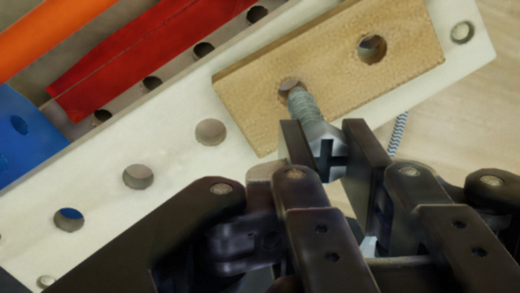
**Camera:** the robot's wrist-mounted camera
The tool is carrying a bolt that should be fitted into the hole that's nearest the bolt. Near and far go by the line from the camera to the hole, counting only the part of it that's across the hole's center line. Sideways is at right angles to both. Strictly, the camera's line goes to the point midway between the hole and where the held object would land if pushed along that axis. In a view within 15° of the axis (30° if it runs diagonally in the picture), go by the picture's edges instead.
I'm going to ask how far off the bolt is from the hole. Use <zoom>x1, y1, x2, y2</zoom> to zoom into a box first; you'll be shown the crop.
<zoom>250, 50, 360, 160</zoom>
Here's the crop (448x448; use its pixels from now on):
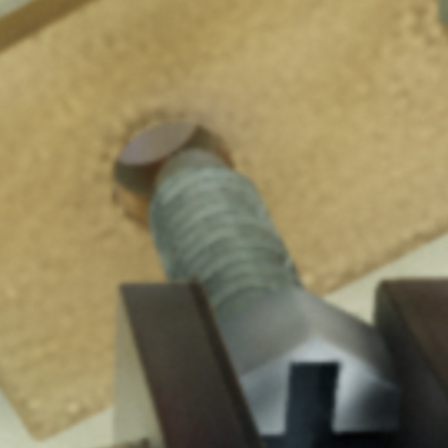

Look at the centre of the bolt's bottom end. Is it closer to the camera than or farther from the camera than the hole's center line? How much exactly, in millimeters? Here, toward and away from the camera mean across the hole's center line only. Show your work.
Leading end at [191, 181], hole at [173, 178]
Gap along the axis ≈ 7.8 mm
Pushed straight in, it lands at [178, 150]
Its miss has a component of 23.8 px closer to the camera
Scale that way ≈ 8.93 px/mm
Offset = 23.8 / 8.93 = 2.7 mm
=> closer, 2.7 mm

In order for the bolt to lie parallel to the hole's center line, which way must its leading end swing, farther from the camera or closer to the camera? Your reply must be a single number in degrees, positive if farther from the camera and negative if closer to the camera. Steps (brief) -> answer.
If it were straight, the bolt would be seen about 26° from end-on
It's seen about 27° from end-on
Its back end leans 27 - 26 = 1° farther from the camera, so its leading end points closer to the camera
=> 1

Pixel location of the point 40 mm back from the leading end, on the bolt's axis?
[275, 382]
